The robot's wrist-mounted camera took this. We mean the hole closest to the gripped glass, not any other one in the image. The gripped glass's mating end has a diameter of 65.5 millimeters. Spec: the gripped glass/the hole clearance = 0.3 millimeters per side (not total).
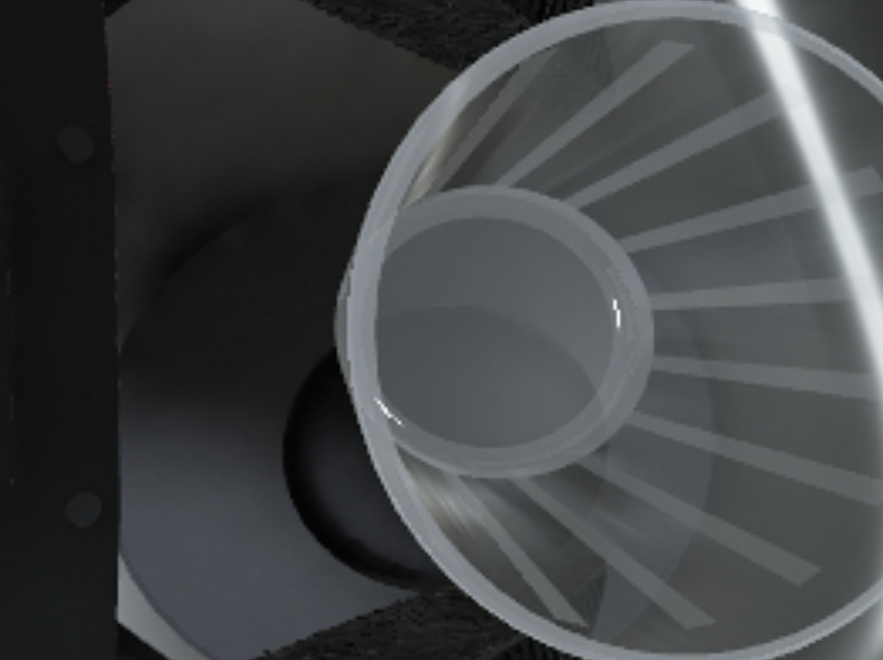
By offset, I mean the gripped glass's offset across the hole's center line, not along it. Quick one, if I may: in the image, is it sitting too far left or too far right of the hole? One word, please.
right

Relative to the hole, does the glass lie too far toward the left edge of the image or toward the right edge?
It lies too far toward the right edge.

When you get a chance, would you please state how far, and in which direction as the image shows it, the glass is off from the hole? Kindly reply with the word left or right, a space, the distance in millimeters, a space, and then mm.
right 8.4 mm

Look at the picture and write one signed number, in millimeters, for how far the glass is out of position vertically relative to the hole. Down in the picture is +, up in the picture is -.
-26.6 mm

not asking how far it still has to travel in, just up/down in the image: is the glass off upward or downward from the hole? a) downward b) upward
b
